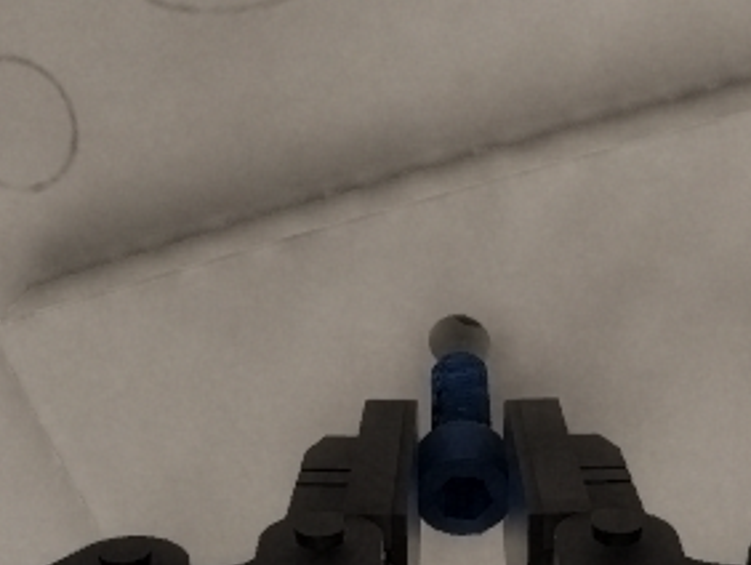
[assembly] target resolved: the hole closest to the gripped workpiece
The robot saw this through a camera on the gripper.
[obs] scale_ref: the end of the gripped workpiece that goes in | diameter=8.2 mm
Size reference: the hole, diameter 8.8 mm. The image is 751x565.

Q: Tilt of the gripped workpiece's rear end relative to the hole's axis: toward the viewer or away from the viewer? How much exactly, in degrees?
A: 0°
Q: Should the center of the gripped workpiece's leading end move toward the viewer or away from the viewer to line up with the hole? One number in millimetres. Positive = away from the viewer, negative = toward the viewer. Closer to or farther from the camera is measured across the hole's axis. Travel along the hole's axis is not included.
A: -3.2
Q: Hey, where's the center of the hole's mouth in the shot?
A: (459, 343)
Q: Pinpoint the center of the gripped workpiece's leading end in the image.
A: (459, 373)
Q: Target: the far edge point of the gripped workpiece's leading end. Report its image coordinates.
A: (451, 396)
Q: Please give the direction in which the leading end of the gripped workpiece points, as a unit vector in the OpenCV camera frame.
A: [-0.02, -0.50, 0.87]
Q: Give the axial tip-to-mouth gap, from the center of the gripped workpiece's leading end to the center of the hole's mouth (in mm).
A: 2.8 mm
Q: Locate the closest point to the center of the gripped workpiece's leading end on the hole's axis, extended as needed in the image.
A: (456, 352)
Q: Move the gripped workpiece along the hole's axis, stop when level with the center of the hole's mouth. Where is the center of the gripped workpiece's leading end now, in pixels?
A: (462, 364)
